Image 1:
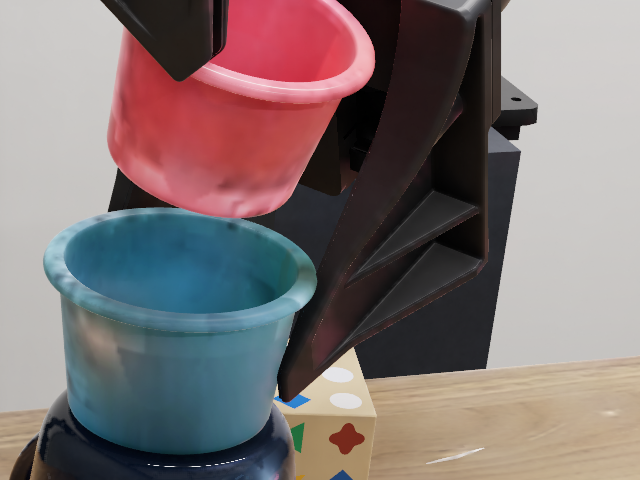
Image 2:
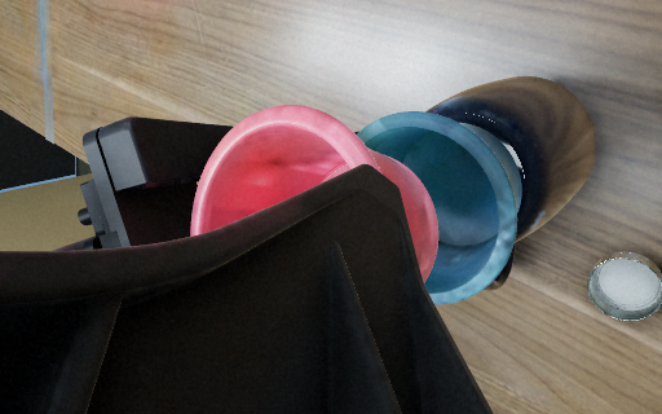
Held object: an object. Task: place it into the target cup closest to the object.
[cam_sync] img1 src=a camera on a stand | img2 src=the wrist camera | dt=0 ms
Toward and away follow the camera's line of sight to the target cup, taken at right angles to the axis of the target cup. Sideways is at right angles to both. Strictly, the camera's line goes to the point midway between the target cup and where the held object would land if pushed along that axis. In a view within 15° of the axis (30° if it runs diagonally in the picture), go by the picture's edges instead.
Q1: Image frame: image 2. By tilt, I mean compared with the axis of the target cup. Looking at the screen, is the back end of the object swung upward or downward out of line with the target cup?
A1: upward
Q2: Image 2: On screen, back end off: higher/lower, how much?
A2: Higher, 13°
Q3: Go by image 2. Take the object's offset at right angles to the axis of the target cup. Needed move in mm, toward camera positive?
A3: 1.9 mm
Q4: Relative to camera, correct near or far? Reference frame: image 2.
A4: Near
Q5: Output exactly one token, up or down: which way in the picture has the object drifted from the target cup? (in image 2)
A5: up
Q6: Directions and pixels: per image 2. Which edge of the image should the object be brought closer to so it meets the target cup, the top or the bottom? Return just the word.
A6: bottom
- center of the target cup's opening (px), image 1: (181, 260)
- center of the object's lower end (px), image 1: (200, 162)
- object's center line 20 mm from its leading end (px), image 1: (220, 101)
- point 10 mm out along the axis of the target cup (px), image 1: (184, 227)
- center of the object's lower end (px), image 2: (367, 232)
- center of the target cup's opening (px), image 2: (412, 213)
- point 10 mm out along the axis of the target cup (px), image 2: (400, 220)
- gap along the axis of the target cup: 29.4 mm
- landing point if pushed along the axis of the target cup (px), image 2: (406, 210)
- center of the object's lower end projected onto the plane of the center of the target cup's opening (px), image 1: (190, 259)
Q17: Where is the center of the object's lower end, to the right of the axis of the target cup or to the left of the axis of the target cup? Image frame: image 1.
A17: right
